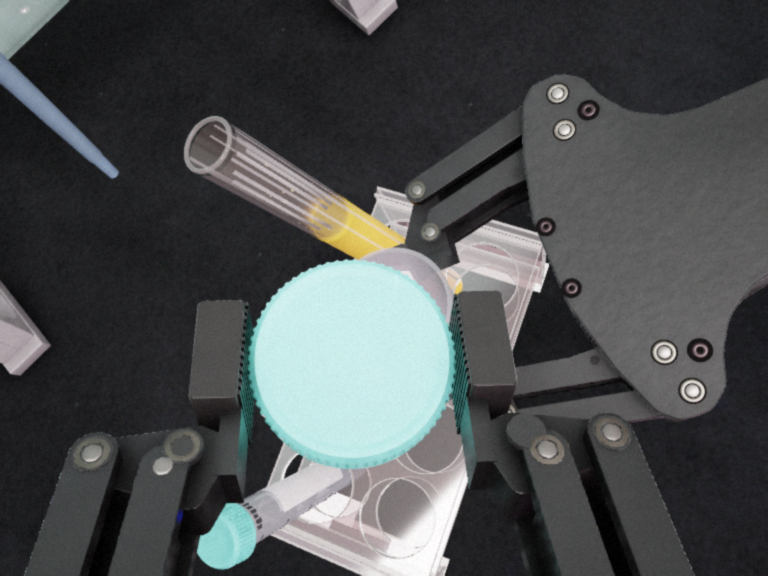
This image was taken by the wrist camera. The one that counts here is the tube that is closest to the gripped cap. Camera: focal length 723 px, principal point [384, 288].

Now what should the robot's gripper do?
Tilt the gripped cap's top 14° left, pivoting on its bottom. Move the gripped cap 1 mm right and 19 mm up in the image. Then guide it straight on.
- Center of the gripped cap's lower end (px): [352, 368]
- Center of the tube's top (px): [391, 305]
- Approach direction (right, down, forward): [0.19, 0.23, 0.95]
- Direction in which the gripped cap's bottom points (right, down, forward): [-0.05, 0.23, 0.97]
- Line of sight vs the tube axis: 16°
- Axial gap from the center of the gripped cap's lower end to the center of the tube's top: 37 mm
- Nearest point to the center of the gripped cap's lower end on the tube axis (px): [356, 263]
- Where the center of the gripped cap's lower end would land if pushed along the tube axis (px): [389, 389]
